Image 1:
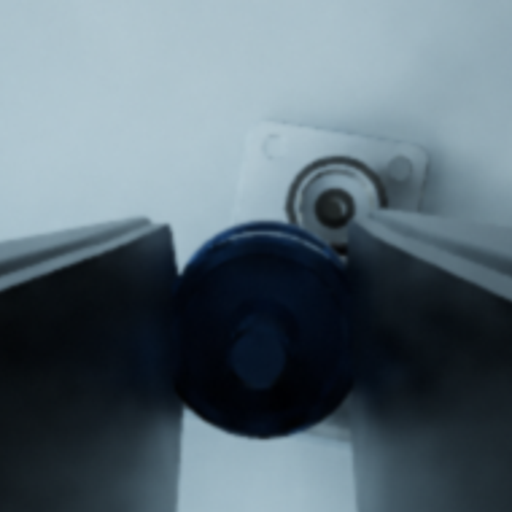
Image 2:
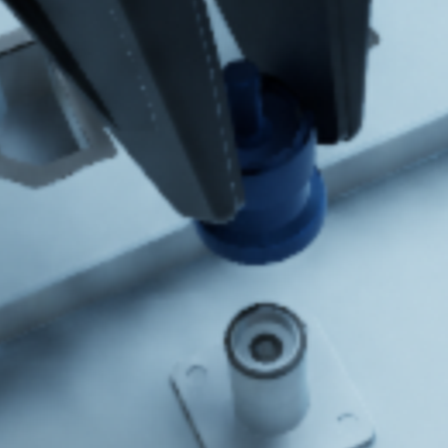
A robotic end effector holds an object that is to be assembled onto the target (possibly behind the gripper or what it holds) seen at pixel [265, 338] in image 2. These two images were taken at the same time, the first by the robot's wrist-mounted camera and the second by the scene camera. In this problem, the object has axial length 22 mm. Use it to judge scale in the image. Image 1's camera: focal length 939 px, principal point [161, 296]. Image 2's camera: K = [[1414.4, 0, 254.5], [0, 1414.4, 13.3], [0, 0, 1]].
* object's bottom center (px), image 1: [265, 310]
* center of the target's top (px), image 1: [336, 206]
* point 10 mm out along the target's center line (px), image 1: [346, 194]
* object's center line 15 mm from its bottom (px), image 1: [260, 339]
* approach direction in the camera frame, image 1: [0.11, -0.01, 0.99]
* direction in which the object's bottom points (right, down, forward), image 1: [0.13, -0.10, 0.99]
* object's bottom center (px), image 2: [259, 211]
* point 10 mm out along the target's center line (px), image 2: [261, 291]
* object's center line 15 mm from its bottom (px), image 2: [246, 117]
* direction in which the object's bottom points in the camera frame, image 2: [0.09, 0.69, 0.72]
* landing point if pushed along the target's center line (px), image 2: [263, 248]
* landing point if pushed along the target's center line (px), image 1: [265, 308]
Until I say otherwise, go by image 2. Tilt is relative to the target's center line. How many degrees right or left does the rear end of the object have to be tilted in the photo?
2° right.
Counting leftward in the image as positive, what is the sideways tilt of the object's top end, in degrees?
2°
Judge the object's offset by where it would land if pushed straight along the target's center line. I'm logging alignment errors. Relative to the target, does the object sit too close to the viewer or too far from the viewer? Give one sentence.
It sits too far from the viewer.
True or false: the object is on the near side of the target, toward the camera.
False
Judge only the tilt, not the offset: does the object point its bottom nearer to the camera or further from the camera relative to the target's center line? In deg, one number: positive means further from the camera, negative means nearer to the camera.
-5
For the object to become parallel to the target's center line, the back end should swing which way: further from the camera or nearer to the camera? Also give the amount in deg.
nearer, 5°
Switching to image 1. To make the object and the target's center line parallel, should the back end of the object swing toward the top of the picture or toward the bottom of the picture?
up
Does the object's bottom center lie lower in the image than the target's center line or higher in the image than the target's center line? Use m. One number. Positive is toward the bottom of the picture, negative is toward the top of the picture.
+0.009
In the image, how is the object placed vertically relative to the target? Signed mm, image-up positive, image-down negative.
-9 mm
